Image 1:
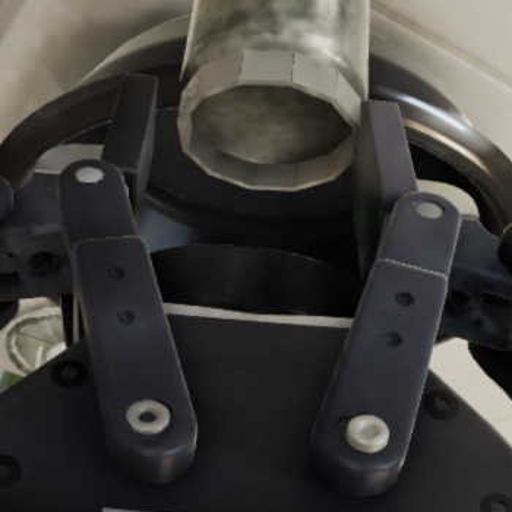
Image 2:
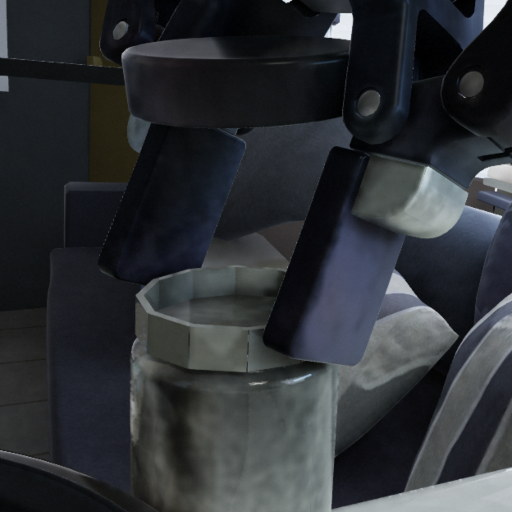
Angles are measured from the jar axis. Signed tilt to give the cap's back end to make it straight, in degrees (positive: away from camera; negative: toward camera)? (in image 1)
-9°
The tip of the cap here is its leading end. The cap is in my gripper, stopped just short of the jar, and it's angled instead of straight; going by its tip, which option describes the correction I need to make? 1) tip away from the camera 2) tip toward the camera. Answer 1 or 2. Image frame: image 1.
1
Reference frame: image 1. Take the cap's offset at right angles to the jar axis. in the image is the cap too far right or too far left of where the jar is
too far left
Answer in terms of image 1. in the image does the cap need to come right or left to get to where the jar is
right
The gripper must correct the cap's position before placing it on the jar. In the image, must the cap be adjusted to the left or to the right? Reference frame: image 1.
To the right
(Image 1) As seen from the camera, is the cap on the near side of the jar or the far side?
near
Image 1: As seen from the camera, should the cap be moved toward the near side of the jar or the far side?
far
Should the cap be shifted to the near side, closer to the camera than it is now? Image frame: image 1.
No
